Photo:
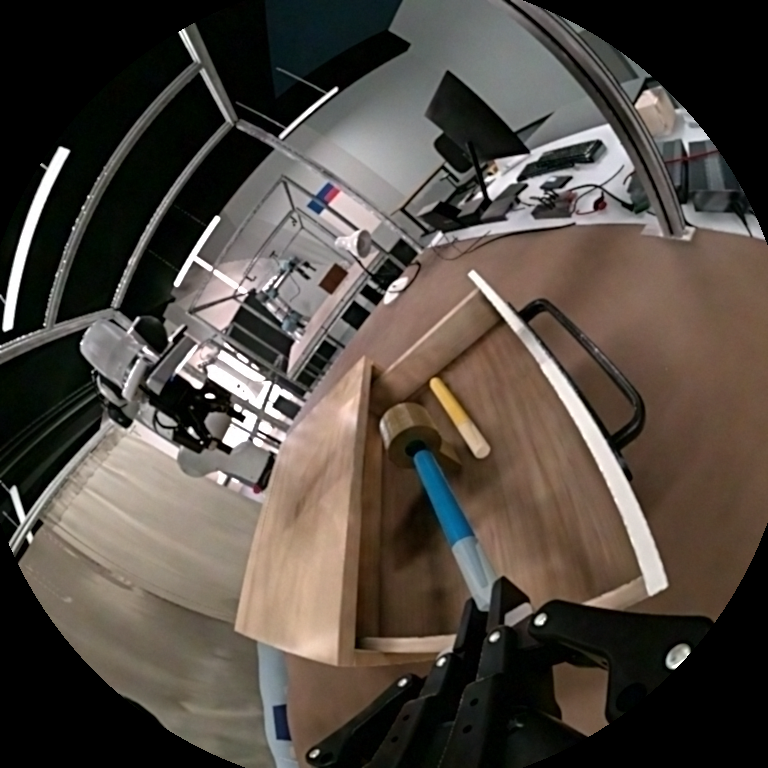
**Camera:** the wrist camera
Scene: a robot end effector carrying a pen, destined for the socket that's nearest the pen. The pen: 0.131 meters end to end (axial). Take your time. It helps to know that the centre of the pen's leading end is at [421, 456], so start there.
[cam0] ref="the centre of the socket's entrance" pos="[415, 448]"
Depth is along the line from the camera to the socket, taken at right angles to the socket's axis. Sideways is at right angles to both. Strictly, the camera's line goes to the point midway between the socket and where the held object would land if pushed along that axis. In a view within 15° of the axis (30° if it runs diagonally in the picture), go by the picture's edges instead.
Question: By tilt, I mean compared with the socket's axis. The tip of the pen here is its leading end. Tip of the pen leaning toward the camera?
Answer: No
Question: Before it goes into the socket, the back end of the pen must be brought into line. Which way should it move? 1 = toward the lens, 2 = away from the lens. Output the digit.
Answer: 2
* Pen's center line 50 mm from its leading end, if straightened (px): [442, 503]
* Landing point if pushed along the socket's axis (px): [418, 447]
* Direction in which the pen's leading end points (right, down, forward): [-0.15, -0.33, 0.93]
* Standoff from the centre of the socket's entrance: 11.2 mm
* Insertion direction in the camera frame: [-0.17, -0.44, 0.88]
